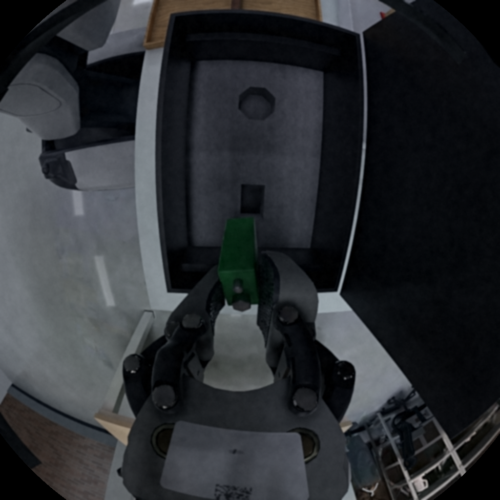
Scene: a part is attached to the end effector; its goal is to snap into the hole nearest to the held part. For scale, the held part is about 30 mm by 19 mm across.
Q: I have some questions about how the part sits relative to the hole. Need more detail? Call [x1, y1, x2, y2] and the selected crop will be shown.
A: [140, 160, 310, 330]
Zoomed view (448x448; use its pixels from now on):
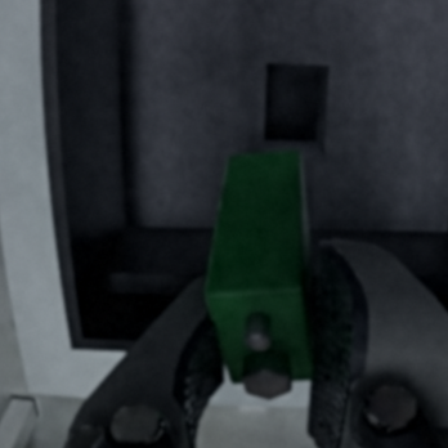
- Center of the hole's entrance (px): (295, 110)
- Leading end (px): (270, 198)
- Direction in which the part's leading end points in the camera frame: [0.00, -0.64, 0.77]
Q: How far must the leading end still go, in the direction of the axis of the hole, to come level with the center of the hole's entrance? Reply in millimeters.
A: Unclear from nearly end-on: probably 28 to 49 mm. A side view would settle it.
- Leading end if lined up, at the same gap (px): (309, 140)
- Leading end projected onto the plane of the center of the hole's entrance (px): (265, 156)
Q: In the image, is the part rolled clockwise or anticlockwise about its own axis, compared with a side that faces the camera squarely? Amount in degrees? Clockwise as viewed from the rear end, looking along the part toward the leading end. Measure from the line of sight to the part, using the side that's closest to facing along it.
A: Anticlockwise, 9.2 deg
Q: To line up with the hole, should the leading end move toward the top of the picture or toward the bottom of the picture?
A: Up
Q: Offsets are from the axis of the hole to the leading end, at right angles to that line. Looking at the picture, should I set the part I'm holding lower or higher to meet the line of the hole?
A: higher
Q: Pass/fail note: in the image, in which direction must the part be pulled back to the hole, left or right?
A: Right
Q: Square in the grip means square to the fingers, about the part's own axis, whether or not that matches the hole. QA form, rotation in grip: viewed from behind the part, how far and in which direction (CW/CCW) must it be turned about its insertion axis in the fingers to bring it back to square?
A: 6.6° CW
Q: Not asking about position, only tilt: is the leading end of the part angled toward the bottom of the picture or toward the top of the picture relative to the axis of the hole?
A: Up
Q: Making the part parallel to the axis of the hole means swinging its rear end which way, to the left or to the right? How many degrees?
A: Right, 3.9 deg
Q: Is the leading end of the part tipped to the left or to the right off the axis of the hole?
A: Right
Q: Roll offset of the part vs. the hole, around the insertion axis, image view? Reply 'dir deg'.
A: ccw 8.7
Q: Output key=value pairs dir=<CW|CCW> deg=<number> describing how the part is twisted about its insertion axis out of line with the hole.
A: dir=CCW deg=8.7
